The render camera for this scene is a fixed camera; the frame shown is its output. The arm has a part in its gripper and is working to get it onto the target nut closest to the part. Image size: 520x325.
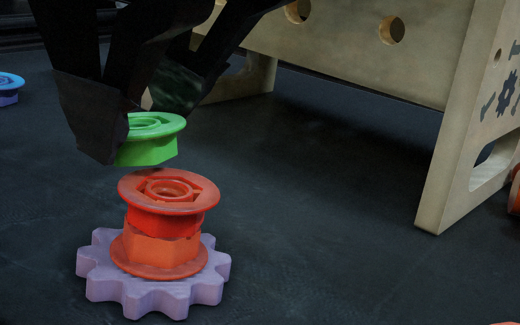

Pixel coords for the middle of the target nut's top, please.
(169, 186)
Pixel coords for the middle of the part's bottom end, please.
(140, 156)
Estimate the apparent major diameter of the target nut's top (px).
103 px
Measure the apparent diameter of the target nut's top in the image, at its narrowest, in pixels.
43 px
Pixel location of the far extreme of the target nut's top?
(170, 166)
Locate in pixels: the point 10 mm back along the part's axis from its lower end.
(138, 129)
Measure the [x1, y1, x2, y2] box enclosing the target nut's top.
[117, 166, 220, 210]
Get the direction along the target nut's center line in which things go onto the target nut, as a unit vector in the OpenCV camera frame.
[-0.16, 0.92, 0.36]
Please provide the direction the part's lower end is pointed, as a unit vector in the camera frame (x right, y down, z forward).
[0.03, 0.95, 0.31]
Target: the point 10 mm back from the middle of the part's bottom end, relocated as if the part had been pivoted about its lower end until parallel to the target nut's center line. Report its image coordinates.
(143, 130)
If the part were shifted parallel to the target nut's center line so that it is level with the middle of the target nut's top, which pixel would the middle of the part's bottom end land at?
(140, 162)
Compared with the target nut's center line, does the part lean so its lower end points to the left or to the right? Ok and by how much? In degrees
Right, 10 degrees
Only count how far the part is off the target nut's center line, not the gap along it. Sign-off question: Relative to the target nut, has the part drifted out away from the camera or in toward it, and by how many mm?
Out away from the camera, 18.7 mm
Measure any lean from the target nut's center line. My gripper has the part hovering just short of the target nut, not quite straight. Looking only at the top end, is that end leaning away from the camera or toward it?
Away from the camera.
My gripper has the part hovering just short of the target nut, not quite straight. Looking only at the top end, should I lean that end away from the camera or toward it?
Toward the camera.
